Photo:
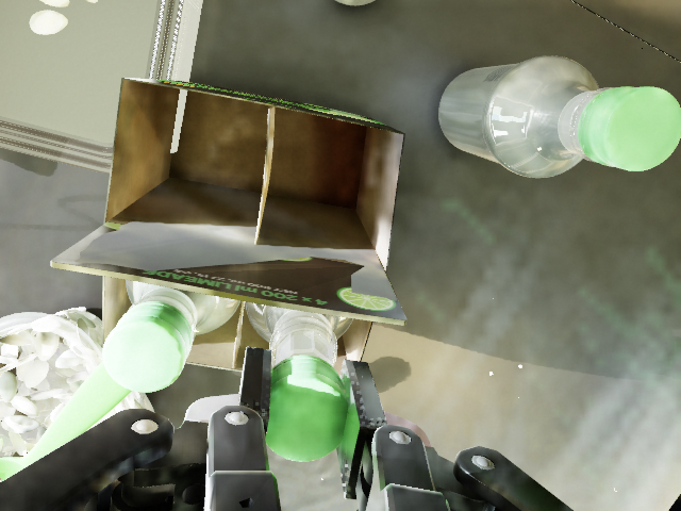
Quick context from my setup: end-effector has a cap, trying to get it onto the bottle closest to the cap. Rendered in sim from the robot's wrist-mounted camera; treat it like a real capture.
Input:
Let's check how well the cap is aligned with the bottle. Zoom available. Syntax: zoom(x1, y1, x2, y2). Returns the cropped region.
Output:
zoom(230, 300, 370, 440)
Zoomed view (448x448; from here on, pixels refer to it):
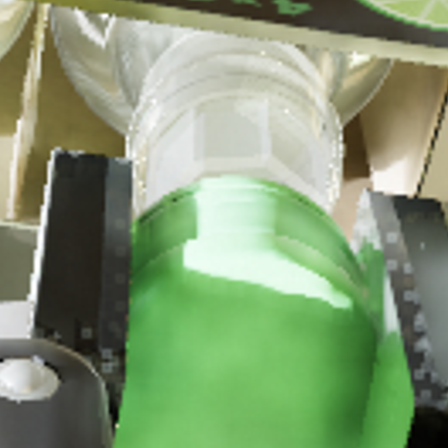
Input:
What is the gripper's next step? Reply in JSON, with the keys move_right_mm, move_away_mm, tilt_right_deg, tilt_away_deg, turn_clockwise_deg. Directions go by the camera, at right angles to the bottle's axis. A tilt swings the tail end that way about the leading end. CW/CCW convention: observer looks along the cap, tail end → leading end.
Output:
{"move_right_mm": 0.8, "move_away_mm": 2.1, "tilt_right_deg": -2, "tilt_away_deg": 5, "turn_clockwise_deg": 0}
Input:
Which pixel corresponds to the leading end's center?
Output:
[231, 298]
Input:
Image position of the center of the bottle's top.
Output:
[238, 239]
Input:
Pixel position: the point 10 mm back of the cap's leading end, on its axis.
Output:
[236, 349]
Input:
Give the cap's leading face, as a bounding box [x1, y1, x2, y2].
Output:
[99, 174, 361, 418]
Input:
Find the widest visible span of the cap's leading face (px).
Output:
264
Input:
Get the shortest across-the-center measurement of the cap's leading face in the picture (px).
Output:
242
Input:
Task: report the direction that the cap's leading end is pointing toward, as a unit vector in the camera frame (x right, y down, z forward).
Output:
[-0.11, -0.21, 0.97]
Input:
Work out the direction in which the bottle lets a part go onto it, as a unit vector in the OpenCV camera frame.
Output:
[-0.08, -0.29, 0.95]
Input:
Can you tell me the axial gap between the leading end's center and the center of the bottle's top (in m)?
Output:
0.0148
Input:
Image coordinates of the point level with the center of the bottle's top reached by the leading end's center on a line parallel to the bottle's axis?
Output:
[229, 221]
